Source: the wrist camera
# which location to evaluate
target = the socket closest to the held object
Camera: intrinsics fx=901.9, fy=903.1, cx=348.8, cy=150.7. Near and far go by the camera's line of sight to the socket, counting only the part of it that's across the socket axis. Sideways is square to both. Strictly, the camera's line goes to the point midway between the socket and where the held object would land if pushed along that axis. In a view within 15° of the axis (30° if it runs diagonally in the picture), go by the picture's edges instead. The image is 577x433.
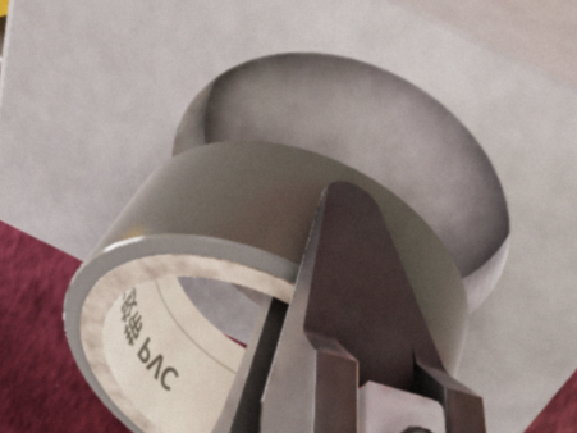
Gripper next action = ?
Tilt the held object's rear end 3.5 degrees toward the camera, pivoting on its leading end. Move the held object 8.5 mm toward the camera. Then push it straight in.
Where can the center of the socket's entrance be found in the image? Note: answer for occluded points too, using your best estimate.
[332, 211]
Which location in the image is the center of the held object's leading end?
[293, 283]
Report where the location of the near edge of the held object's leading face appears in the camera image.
[356, 165]
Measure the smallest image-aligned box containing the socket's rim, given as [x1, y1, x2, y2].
[172, 52, 508, 342]
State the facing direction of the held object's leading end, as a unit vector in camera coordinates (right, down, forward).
[0.29, -0.59, 0.75]
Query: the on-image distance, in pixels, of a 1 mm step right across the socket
6.1
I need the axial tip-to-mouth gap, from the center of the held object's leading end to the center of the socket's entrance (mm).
10.2 mm
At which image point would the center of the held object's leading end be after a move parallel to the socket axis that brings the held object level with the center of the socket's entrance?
[314, 244]
